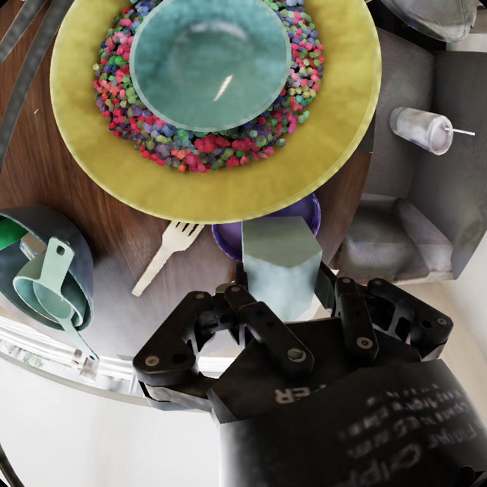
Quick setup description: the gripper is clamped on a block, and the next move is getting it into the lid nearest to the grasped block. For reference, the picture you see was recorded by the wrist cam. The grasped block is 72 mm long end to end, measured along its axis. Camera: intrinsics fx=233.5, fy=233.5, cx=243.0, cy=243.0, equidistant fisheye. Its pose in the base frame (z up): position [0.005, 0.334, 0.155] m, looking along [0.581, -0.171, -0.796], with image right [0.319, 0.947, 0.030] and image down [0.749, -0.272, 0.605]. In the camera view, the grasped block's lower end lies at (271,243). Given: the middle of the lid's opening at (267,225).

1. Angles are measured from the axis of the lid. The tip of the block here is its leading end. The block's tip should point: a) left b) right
b
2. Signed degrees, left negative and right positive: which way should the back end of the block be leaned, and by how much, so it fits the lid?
-2°
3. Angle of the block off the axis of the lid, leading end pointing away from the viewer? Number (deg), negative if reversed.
7
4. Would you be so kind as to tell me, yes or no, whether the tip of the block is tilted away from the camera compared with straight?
Yes
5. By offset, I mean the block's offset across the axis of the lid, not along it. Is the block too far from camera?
Yes
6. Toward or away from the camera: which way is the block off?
Away from the camera
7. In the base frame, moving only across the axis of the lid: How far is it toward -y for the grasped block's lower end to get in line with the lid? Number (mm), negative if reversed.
-1.5
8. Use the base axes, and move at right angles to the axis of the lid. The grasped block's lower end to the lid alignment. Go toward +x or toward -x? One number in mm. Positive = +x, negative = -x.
-16.5
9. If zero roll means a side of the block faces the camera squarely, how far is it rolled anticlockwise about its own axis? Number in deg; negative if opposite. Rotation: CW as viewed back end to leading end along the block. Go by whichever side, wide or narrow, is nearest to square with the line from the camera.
-16
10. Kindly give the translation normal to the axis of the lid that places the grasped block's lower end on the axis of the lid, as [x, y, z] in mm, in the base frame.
[-16.5, 1.5, 0.0]
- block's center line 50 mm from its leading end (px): (281,279)
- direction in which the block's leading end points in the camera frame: [-0.04, -0.49, 0.87]
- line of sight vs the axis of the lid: 34 degrees
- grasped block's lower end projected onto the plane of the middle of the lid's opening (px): (270,240)
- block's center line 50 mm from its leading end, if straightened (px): (279,286)
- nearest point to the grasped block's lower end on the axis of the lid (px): (267,228)
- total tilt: 8 degrees
